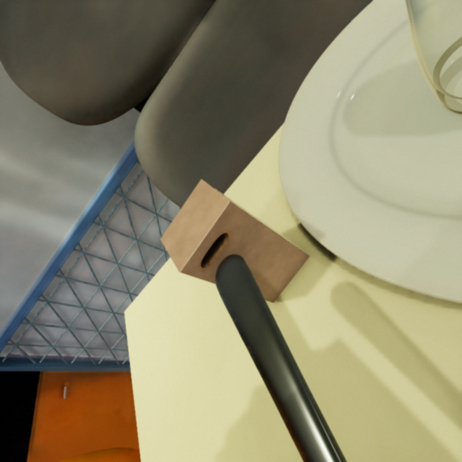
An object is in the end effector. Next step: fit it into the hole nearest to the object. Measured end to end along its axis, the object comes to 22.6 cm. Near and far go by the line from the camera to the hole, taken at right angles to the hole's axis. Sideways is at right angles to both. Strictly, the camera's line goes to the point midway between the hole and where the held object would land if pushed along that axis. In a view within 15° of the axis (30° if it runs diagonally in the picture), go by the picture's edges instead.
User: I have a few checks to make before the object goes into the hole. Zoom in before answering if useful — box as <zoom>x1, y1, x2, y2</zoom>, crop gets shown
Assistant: <zoom>160, 180, 350, 370</zoom>
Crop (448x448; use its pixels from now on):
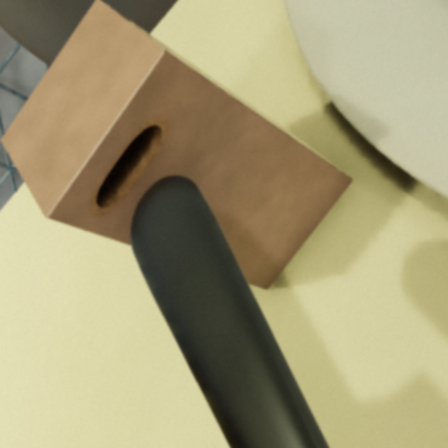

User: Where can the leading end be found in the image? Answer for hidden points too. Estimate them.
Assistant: (149, 189)

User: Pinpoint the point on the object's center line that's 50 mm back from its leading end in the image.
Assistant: (250, 386)

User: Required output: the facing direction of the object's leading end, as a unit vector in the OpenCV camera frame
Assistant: [-0.35, -0.53, 0.77]

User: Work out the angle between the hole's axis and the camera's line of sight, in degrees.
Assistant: 43°

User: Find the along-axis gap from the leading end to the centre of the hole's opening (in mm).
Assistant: 11.8 mm

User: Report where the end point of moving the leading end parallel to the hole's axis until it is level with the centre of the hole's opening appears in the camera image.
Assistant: (126, 162)

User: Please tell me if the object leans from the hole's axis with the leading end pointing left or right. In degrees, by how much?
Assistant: Right, 9°

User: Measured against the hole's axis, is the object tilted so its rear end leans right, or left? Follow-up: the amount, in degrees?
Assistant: Left, 9°

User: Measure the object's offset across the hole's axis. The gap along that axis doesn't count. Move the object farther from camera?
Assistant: Yes

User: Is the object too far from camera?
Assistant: No

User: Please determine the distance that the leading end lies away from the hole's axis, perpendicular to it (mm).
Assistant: 1.8 mm
